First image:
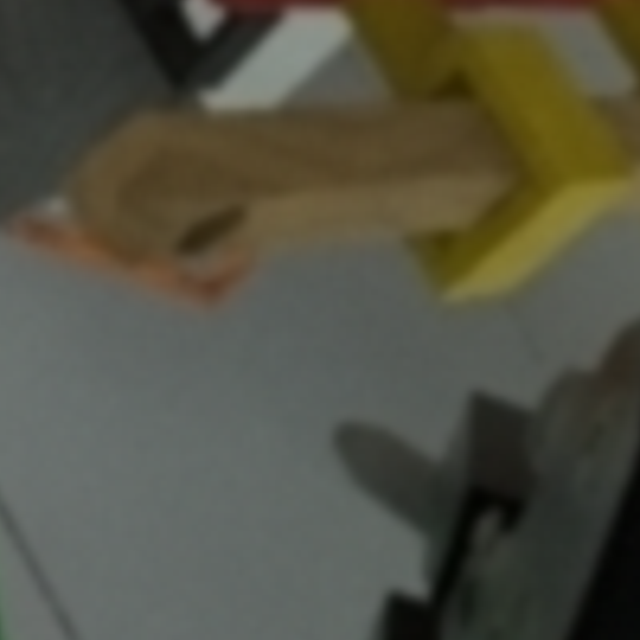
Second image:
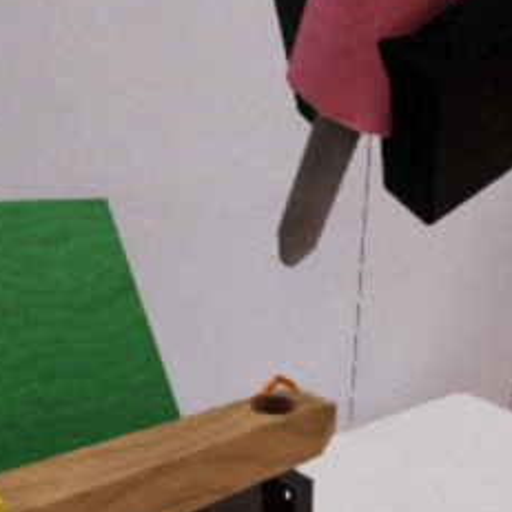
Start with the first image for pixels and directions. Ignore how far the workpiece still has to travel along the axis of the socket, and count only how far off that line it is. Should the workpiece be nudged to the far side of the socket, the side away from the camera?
Yes

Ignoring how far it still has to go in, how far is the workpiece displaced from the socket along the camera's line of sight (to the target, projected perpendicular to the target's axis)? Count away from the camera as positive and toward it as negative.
-2.0 mm

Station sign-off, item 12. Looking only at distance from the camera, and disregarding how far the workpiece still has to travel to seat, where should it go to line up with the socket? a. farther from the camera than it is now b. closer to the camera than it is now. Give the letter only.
a

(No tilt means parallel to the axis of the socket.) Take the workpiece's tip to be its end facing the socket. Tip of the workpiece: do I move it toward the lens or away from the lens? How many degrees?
Toward the lens, 18°

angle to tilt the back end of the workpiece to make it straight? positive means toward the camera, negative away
-18°

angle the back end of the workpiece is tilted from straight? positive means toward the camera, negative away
+18°

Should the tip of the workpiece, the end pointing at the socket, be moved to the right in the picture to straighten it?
Yes

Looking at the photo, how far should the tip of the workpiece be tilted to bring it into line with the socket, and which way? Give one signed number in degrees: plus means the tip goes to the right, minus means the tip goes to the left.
19°
